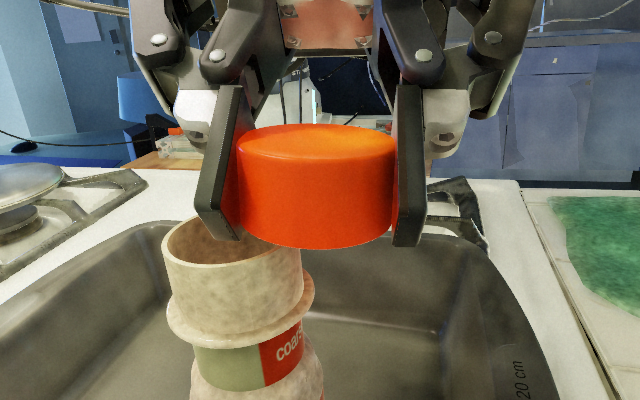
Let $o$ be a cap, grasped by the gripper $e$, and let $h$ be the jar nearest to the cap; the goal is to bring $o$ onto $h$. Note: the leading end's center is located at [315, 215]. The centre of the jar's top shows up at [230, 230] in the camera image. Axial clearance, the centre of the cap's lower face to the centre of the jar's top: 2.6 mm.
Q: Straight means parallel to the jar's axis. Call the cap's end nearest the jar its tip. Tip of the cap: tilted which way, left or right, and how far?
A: 5° to the left
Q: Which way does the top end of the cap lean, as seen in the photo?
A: Right
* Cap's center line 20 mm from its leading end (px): [317, 147]
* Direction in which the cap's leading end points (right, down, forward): [-0.02, 0.93, 0.36]
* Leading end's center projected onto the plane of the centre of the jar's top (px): [316, 223]
